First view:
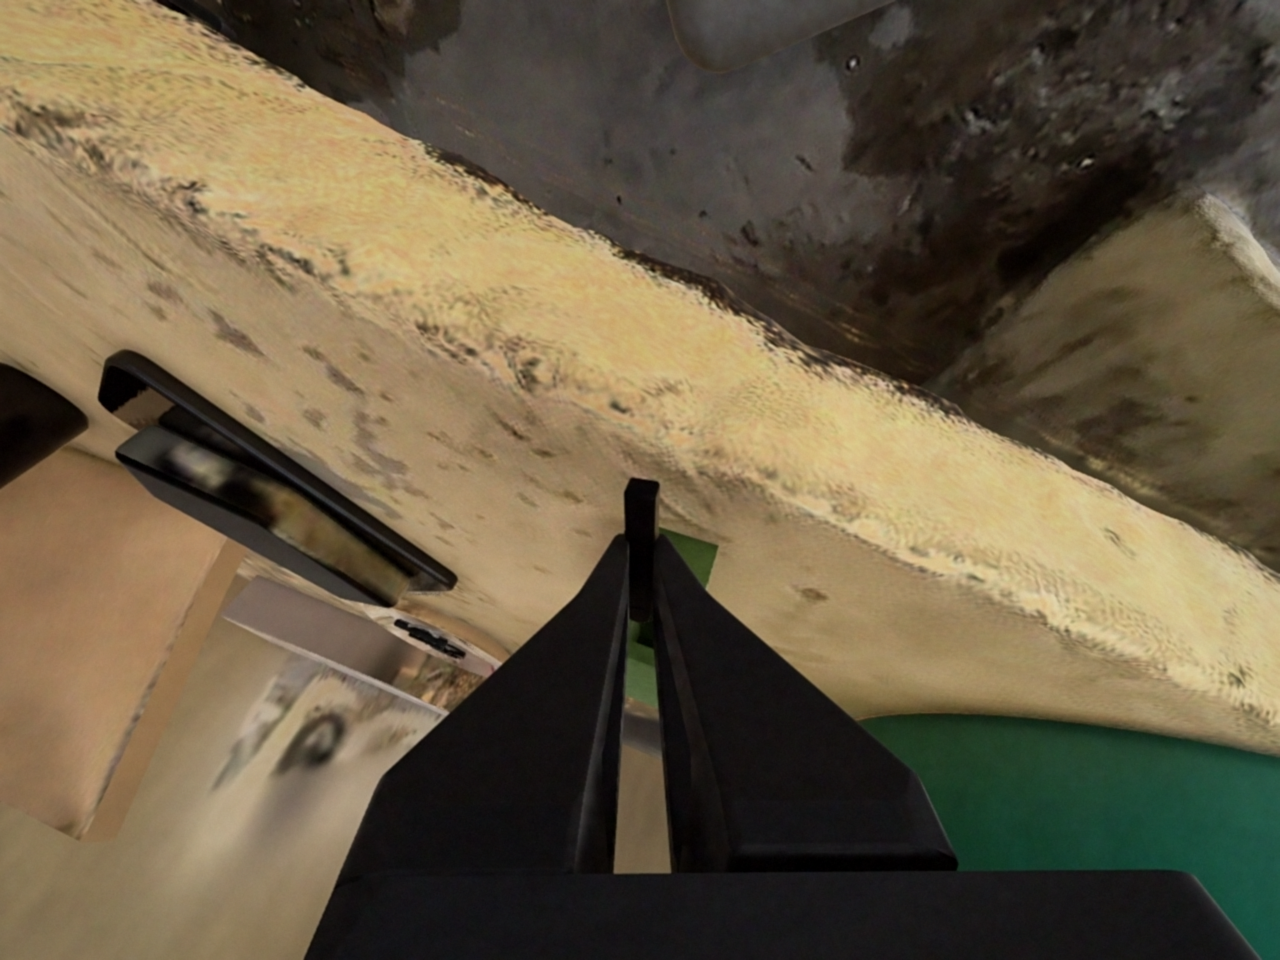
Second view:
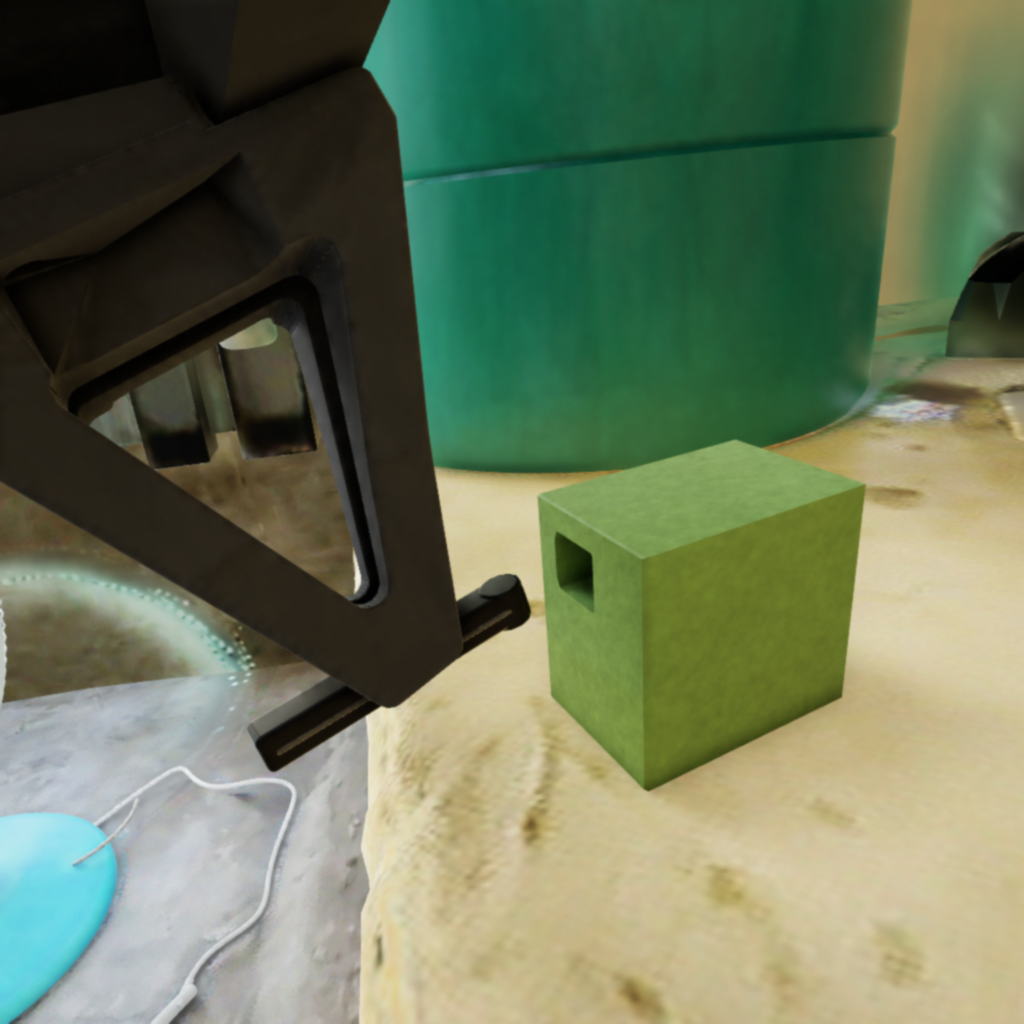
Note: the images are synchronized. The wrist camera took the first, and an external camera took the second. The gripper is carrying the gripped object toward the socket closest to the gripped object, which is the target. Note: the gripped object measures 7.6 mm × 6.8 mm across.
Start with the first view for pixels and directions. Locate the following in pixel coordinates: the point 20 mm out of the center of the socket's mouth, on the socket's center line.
(654, 600)

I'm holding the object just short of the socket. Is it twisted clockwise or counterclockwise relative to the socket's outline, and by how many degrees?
Counterclockwise, 6 degrees.

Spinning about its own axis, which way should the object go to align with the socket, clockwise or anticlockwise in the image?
It should go clockwise.

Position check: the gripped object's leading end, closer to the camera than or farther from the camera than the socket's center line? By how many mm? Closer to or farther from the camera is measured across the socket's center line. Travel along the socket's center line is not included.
0 mm

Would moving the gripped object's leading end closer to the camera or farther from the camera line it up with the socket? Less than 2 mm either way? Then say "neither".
neither

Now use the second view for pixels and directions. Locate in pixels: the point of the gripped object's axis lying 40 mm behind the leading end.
(299, 724)

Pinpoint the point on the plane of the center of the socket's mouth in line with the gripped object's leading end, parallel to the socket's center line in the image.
(582, 570)

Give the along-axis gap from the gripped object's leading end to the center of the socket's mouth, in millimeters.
12 mm

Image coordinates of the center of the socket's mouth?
(573, 570)

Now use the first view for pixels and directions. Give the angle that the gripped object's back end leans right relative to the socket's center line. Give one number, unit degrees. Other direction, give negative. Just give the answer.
-1

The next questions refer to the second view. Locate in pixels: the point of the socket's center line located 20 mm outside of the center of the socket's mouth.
(470, 604)

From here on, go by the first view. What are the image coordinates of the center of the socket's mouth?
(652, 627)

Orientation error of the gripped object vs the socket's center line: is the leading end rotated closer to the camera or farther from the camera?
Closer

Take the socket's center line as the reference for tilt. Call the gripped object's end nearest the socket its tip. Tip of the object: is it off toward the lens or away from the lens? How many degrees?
Toward the lens, 12°

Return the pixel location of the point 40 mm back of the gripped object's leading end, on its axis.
(642, 508)

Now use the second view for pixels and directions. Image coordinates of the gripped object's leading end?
(521, 590)

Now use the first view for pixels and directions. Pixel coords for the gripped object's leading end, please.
(642, 613)

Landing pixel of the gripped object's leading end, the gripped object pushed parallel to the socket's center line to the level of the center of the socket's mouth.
(641, 628)

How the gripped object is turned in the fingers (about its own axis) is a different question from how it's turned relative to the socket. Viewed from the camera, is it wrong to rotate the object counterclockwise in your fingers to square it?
No

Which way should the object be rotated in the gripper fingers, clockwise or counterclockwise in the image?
Counterclockwise
